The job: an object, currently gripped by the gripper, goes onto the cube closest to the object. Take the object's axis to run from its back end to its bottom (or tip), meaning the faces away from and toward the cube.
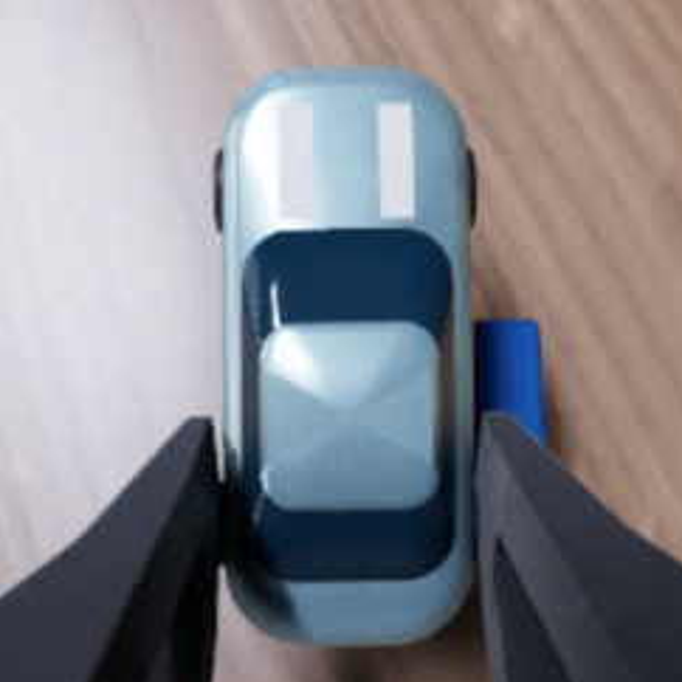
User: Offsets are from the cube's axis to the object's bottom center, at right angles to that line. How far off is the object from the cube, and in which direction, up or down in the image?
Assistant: 5 mm up
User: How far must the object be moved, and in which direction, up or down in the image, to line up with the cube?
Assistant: 5 mm down
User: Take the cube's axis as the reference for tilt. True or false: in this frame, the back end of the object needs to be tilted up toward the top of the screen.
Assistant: True
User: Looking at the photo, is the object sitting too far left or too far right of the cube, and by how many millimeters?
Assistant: Too far left, 16 mm
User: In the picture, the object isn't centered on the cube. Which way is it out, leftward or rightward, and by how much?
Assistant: Leftward, 16 mm
